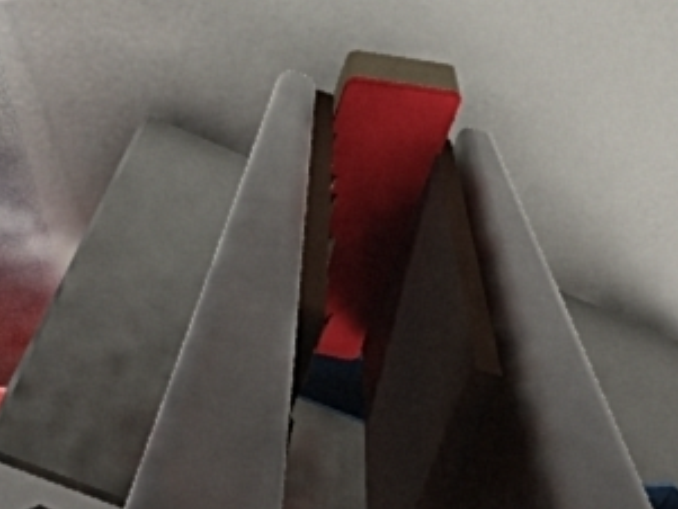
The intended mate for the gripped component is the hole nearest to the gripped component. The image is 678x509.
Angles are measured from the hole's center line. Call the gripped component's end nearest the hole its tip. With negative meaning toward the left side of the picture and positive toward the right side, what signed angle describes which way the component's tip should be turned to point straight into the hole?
-7°
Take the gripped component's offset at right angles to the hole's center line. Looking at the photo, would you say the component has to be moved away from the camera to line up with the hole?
Yes
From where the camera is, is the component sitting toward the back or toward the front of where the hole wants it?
front
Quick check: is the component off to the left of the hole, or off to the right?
It's off to the left.
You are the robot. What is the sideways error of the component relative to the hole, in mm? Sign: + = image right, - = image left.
-5 mm
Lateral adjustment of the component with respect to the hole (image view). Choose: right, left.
Right
